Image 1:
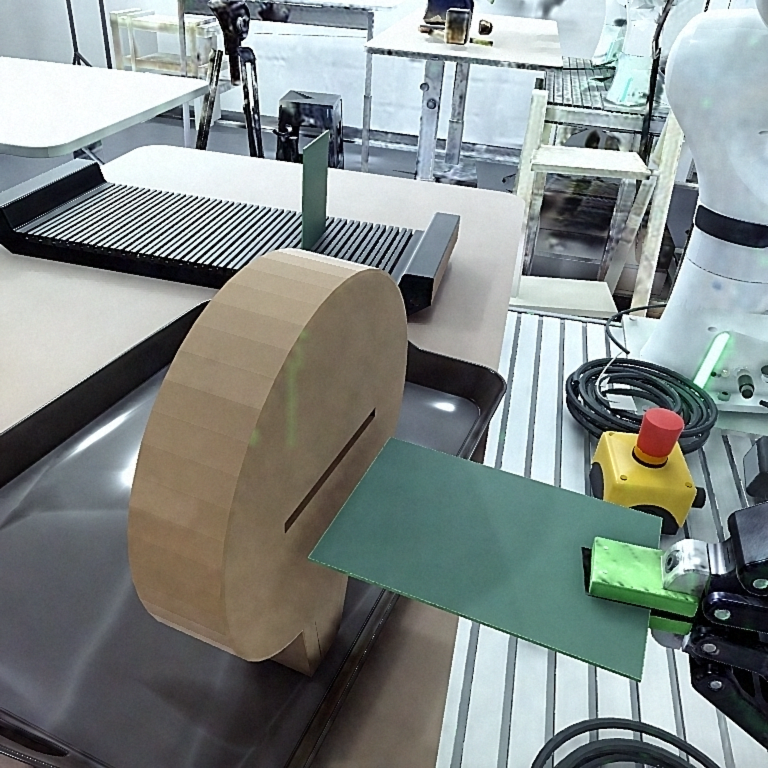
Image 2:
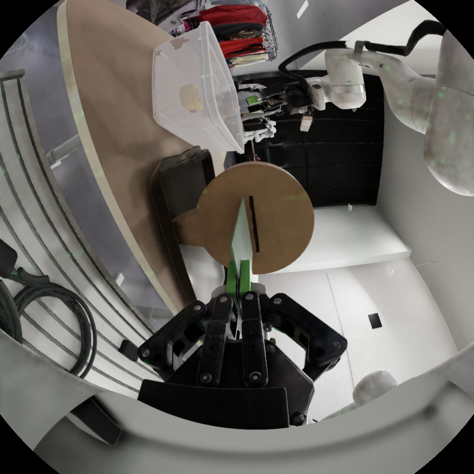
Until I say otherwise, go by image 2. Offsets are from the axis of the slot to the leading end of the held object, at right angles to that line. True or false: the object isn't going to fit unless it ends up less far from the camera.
False
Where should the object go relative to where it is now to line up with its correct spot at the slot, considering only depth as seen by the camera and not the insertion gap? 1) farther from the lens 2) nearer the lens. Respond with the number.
1
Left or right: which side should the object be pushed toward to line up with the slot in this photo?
right
